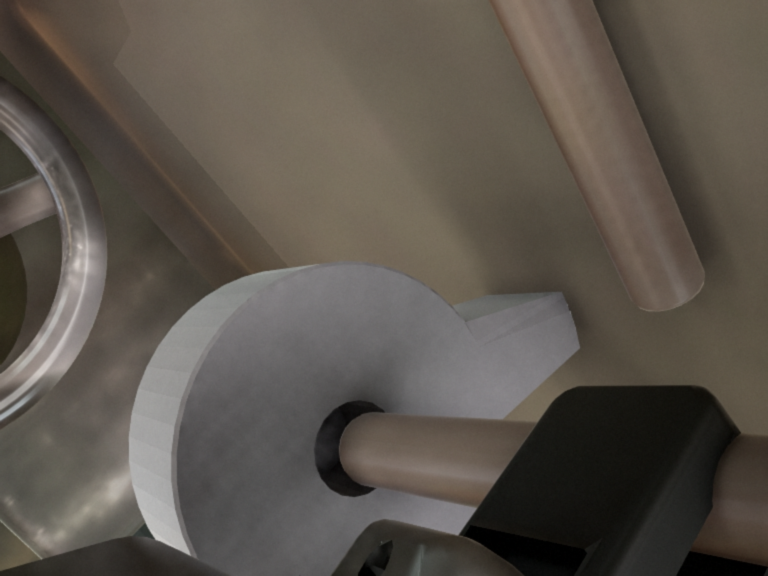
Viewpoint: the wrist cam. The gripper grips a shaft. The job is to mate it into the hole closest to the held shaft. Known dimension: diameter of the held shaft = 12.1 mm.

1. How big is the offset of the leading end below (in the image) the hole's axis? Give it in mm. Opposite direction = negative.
0

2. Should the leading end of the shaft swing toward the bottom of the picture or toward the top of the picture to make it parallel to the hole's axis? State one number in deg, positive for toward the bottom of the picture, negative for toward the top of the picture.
-3

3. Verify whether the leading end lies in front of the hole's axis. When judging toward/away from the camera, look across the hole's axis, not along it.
no

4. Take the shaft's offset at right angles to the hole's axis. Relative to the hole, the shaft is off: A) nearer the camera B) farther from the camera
B

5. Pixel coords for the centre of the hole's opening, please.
(357, 448)

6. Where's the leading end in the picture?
(368, 448)

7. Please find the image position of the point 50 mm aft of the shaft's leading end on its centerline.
(587, 476)

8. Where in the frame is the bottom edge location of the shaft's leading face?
(360, 485)

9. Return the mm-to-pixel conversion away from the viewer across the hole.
5.1

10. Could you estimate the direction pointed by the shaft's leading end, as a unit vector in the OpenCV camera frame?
[-0.53, 0.10, 0.84]

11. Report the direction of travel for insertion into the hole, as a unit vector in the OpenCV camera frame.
[-0.53, 0.04, 0.85]

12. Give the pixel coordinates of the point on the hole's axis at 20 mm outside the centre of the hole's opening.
(424, 465)

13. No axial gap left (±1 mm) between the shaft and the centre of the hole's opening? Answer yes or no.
yes

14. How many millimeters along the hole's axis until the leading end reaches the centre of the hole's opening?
0 mm

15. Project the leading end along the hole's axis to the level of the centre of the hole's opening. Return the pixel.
(367, 448)

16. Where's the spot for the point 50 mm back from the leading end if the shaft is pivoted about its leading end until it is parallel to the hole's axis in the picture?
(584, 501)

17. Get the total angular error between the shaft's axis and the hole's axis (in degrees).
3°
